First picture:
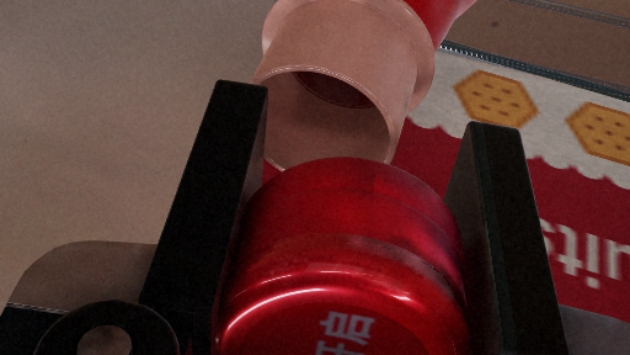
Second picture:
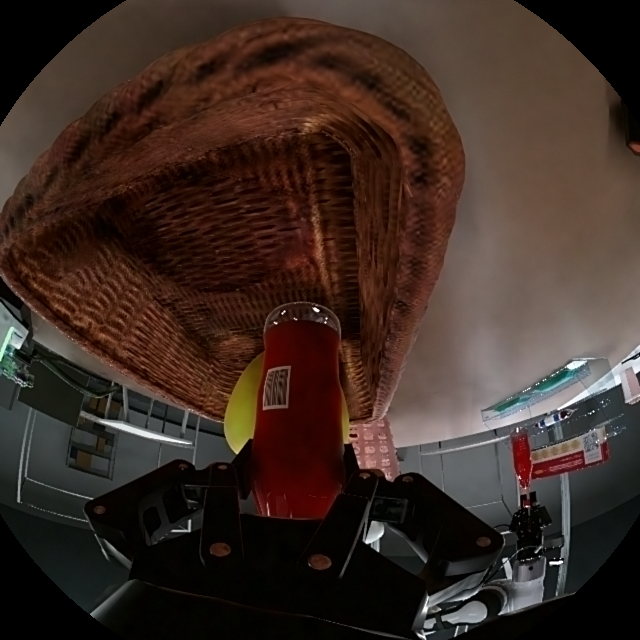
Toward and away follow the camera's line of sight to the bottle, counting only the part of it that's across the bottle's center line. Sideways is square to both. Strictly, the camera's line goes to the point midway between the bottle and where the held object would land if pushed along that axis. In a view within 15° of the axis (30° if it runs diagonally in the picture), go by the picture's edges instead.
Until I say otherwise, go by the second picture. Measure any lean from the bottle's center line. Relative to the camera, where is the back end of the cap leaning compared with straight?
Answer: Toward the camera
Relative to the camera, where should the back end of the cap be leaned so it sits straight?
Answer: Away from the camera
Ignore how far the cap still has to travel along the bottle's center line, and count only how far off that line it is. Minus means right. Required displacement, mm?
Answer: 7 mm
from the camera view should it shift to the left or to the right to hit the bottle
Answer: to the left
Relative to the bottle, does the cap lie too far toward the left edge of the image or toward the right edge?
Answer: It lies too far toward the right edge.
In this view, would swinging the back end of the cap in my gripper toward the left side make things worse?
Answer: Yes
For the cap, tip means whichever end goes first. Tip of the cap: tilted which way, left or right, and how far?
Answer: 3° to the right
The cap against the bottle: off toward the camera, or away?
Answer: toward the camera
